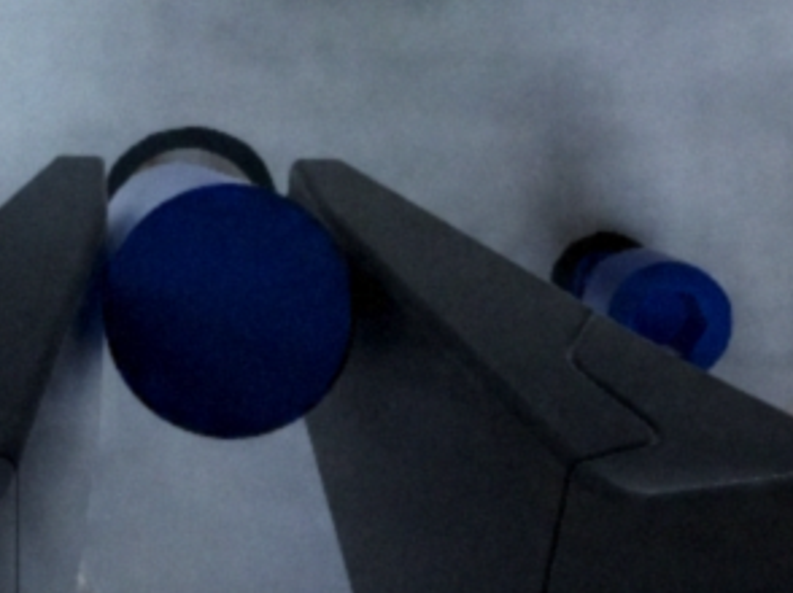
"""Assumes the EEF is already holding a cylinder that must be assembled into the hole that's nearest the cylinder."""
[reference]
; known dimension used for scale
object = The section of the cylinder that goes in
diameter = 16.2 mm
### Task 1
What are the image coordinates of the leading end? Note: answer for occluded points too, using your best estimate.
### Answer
(178, 241)
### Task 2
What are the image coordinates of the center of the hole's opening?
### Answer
(188, 220)
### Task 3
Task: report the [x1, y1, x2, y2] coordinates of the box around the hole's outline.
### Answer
[115, 147, 260, 292]
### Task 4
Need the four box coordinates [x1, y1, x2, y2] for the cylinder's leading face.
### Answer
[99, 162, 257, 320]
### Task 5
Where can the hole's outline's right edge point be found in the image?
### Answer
(261, 221)
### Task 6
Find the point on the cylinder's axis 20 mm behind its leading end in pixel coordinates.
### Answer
(193, 261)
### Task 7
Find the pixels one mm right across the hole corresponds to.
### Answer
8.5
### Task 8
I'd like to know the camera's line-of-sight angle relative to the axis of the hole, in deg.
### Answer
9.2
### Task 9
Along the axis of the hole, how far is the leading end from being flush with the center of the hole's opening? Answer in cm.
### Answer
Hard to tell when looking along the axis: about 1.10 to 2.70 cm. A side view would settle it.
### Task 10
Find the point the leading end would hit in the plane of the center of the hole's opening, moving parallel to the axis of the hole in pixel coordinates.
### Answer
(173, 212)
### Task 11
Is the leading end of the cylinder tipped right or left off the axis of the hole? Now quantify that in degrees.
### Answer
2.1° left
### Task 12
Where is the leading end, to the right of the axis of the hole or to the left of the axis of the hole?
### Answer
left
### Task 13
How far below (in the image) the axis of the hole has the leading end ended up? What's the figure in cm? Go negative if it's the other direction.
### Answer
-0.10
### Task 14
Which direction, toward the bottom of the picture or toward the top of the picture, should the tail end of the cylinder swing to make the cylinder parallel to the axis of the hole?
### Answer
down
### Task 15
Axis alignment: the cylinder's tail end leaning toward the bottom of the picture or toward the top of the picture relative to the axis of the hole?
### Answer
up
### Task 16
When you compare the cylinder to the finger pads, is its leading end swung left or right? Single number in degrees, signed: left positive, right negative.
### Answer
-0.9
